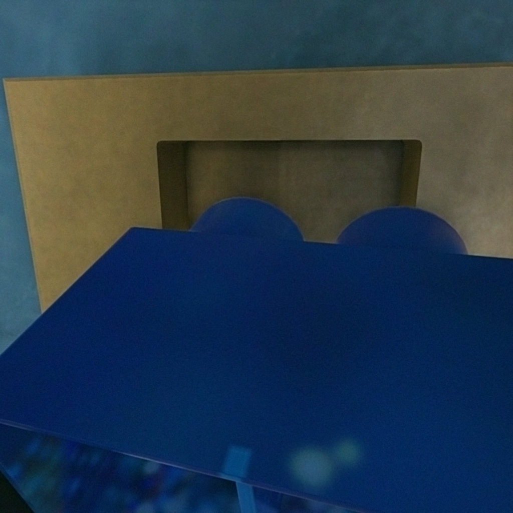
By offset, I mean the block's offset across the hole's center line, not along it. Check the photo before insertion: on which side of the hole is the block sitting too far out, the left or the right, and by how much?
The right, 11 mm
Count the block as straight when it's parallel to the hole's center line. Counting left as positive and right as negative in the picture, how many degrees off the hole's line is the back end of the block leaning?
4°
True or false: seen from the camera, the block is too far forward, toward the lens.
False
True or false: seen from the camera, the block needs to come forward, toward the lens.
True
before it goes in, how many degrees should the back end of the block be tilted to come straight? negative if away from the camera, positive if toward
+19°
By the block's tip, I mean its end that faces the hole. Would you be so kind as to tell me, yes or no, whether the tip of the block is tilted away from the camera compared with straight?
No
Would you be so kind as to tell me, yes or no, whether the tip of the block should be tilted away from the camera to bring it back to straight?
Yes
